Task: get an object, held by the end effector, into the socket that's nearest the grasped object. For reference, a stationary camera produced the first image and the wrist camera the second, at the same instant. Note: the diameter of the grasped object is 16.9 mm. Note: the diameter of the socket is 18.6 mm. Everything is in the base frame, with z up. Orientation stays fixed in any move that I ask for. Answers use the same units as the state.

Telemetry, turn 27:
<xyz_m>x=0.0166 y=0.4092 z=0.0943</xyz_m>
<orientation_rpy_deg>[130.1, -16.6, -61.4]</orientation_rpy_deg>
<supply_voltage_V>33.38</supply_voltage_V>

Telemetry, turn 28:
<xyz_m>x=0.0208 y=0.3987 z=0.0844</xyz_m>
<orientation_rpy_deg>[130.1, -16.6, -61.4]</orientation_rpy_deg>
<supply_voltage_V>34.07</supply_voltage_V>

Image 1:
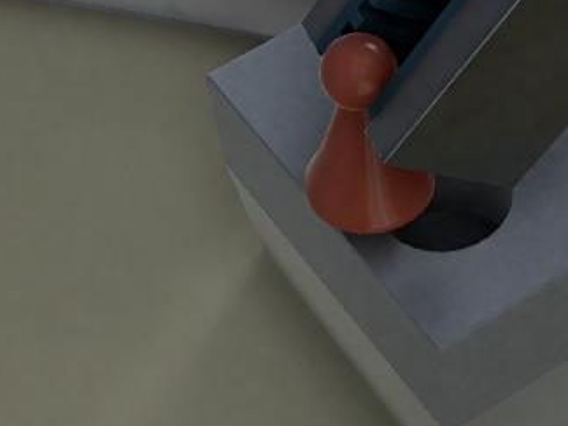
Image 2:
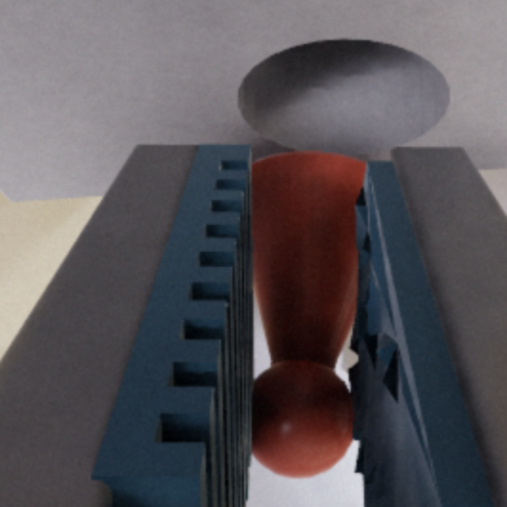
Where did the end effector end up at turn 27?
x=0.0166 y=0.4092 z=0.0943
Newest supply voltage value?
34.07 V
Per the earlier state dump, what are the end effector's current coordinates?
x=0.0208 y=0.3987 z=0.0844
